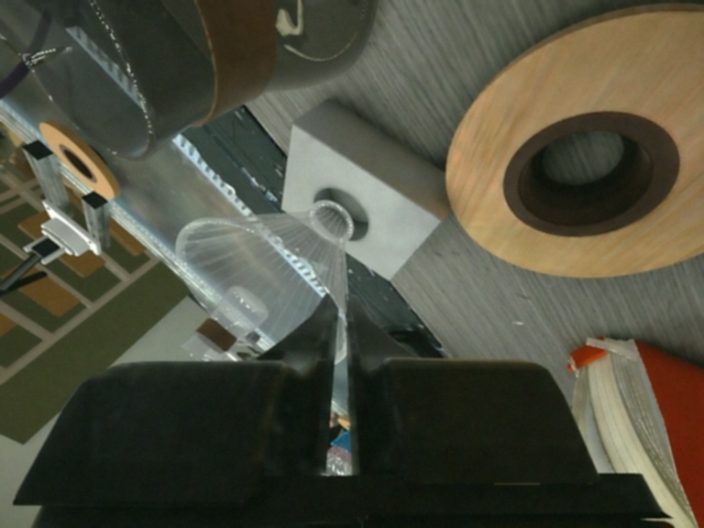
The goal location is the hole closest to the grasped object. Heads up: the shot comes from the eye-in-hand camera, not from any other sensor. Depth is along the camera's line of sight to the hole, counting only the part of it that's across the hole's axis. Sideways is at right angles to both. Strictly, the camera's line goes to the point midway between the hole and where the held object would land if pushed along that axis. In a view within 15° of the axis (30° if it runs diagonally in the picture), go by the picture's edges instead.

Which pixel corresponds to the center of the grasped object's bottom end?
x=331, y=222
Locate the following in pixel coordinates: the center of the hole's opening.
x=340, y=216
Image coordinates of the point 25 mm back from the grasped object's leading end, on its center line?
x=313, y=242
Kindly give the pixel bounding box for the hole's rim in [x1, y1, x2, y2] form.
[313, 187, 368, 241]
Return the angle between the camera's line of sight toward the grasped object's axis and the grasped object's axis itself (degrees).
42
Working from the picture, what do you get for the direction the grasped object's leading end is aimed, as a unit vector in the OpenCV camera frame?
[0.39, -0.61, 0.69]
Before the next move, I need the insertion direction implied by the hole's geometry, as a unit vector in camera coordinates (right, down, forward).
[0.48, -0.67, 0.56]
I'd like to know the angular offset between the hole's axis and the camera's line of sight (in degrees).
50
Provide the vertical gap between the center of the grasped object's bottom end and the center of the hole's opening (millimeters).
11.8
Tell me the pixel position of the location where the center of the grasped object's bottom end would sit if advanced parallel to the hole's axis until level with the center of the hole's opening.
x=340, y=212
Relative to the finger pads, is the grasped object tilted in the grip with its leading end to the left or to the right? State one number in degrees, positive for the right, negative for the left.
23
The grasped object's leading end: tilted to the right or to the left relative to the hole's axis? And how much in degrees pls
1 degree left
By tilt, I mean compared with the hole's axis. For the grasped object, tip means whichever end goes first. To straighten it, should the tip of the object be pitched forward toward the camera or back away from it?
The tip should be pitched forward toward the camera.
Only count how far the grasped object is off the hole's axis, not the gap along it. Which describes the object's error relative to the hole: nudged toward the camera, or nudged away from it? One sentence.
It's nudged toward the camera.
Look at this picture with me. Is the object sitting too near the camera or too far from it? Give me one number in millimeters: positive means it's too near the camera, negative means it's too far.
+2.9 mm
